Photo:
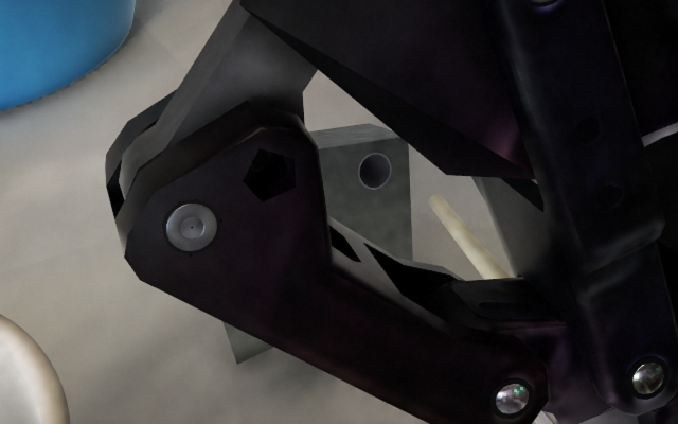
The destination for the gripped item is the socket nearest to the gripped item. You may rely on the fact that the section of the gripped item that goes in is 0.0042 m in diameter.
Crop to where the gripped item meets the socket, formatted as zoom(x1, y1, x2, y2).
zoom(320, 120, 510, 310)
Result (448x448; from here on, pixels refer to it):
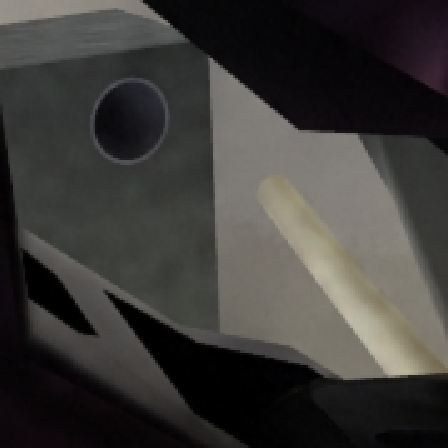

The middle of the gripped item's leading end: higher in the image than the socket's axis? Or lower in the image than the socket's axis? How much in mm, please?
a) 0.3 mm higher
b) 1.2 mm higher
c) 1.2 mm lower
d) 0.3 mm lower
c

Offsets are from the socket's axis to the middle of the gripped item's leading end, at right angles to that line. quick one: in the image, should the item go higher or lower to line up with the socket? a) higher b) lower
a

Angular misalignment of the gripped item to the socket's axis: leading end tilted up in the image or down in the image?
up

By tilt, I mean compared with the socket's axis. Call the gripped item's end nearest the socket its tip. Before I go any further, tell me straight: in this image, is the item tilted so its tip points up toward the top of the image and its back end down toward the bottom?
Yes

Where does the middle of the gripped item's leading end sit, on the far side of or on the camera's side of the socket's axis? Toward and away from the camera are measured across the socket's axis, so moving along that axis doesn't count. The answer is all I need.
far side

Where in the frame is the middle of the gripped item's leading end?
(270, 187)

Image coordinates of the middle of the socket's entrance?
(129, 120)

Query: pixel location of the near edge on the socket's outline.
(97, 108)

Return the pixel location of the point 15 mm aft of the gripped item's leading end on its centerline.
(332, 265)

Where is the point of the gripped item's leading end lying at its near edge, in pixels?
(256, 182)

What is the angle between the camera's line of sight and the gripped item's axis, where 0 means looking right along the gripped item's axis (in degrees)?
39.1

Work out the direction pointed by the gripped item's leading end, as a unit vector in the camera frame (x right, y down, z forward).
[-0.32, -0.50, 0.80]

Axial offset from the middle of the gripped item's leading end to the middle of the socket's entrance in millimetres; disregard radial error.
29.2 mm

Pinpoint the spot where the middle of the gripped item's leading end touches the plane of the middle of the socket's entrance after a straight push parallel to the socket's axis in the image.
(134, 134)

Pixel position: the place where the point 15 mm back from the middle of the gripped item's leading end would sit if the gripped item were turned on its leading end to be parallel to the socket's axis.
(351, 219)
